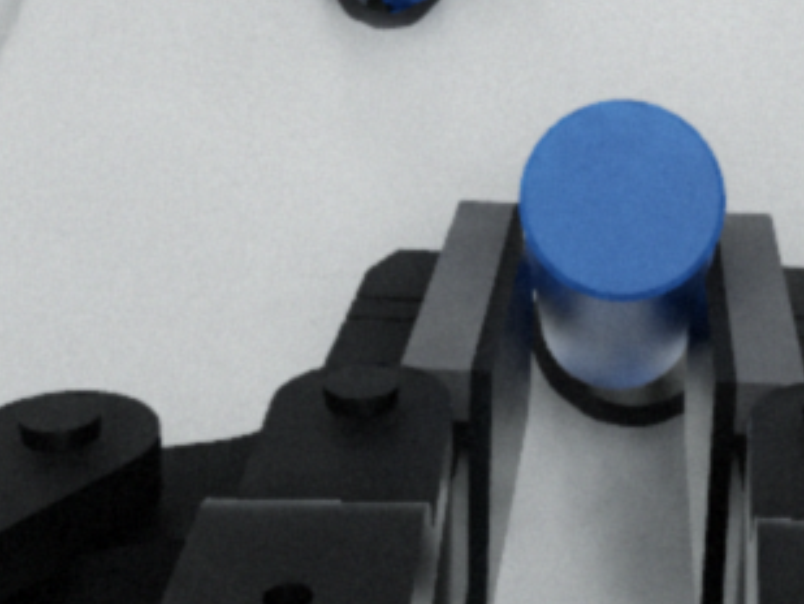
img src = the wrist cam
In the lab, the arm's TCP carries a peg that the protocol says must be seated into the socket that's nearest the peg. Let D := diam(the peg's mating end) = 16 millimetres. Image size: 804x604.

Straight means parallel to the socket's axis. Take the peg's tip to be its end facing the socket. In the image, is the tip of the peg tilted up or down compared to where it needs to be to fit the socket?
up
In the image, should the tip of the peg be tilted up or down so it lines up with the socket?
down
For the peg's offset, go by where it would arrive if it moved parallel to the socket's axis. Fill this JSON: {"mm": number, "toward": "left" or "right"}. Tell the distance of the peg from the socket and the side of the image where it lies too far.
{"mm": 2, "toward": "left"}
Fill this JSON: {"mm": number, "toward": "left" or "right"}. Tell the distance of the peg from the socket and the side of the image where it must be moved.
{"mm": 2, "toward": "right"}
